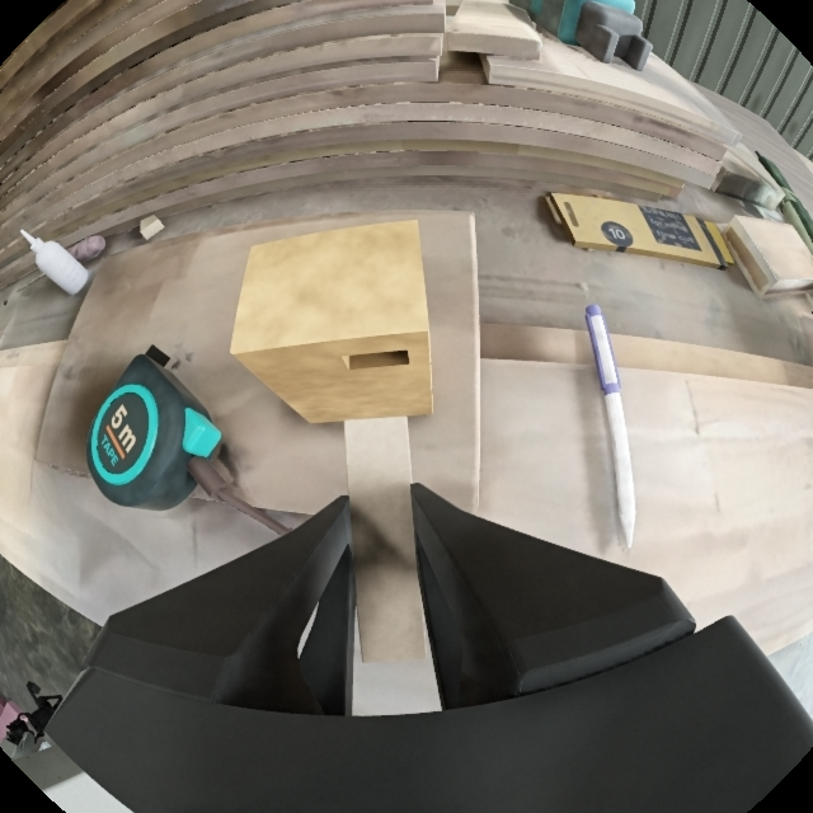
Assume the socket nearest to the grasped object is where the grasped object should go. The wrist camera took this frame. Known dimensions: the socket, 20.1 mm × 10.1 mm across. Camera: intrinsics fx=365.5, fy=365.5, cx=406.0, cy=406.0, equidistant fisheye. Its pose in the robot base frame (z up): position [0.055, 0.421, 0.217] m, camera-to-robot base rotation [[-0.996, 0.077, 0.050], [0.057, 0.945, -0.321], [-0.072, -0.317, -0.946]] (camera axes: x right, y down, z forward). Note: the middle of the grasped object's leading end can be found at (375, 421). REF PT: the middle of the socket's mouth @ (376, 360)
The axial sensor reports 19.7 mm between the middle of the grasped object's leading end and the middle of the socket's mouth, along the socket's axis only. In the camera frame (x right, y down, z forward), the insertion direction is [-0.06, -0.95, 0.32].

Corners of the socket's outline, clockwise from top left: (341, 356), (407, 349), (409, 364), (348, 369)
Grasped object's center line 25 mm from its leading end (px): (381, 506)
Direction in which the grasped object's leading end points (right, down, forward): [-0.08, -0.96, 0.28]
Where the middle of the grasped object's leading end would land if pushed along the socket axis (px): (373, 360)
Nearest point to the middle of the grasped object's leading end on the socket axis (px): (378, 420)
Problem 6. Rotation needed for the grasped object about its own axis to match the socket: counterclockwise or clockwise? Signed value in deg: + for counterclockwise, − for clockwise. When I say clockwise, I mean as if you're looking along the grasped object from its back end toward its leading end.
7
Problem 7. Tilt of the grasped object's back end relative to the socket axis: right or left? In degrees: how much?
Right, 1°
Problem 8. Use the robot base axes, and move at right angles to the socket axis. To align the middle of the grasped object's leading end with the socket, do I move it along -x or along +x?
-x
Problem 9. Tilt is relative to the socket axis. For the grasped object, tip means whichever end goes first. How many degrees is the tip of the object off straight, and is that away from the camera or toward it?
2°, toward the camera
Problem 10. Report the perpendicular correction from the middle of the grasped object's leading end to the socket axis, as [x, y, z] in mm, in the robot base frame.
[-0.8, 0.0, 0.0]
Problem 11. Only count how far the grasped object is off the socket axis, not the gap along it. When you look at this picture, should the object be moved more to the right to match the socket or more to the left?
right
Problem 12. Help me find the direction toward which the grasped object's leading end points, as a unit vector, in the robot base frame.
[0.02, -1.00, 0.04]
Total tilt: 3°
